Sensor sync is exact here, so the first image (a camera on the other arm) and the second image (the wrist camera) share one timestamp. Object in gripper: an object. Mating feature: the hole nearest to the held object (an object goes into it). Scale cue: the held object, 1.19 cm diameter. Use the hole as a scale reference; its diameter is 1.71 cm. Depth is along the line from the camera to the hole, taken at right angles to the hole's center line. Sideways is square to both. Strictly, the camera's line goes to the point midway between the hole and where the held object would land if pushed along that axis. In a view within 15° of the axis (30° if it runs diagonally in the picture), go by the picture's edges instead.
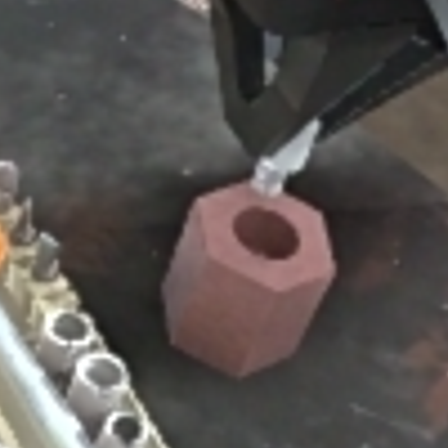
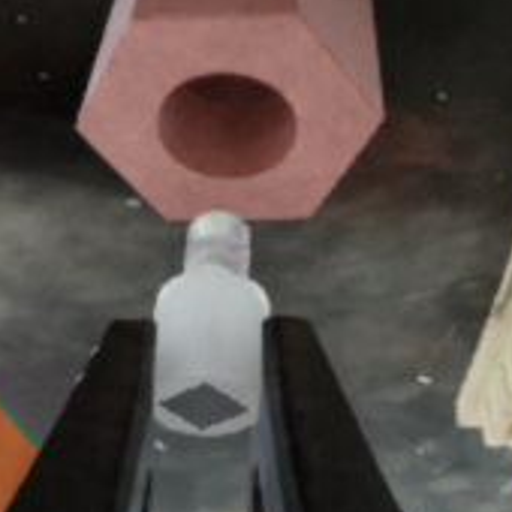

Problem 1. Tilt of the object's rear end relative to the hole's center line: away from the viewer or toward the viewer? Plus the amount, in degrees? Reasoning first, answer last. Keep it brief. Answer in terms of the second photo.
Leading end at (219, 230)
20 mm back along its center line: (207, 368)
If it were straight, that would be at (202, 369)
The difference has a component of 1.2 px toward the viewer
At about 5.42 px/mm, that's 1.2 / 5.42 = 0.2 mm
Its rear end leans asin(0.2 / 20) = 1° that way, so its leading end points away from the viewer
Answer: Toward, 1 degree
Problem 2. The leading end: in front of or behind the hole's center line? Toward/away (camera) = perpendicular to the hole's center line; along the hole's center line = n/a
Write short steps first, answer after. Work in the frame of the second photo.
The second photo: leading end at (219, 230), hole at (226, 128)
The first photo: leading end at (266, 185), hole at (266, 233)
Let g be the gap along the axis, d the offset away from the second photo's camera, and s the offset to the right in the second photo
s ≈ 0.5 mm
In the second photo it looks 12.1 mm out along the axis: 0.65 g + 0.76 d = 12.1
In the first photo it looks -4.6 mm across the axis (right is positive): -0.73 d - 0.69 s = -4.6
Solving: g = 11.8 mm, d = 5.8 mm
Answer: Behind
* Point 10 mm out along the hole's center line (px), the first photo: (278, 207)
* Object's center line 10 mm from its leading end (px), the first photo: (277, 157)
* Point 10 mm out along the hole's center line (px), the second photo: (220, 185)
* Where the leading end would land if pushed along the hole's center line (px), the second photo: (226, 164)
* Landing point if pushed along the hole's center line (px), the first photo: (253, 215)
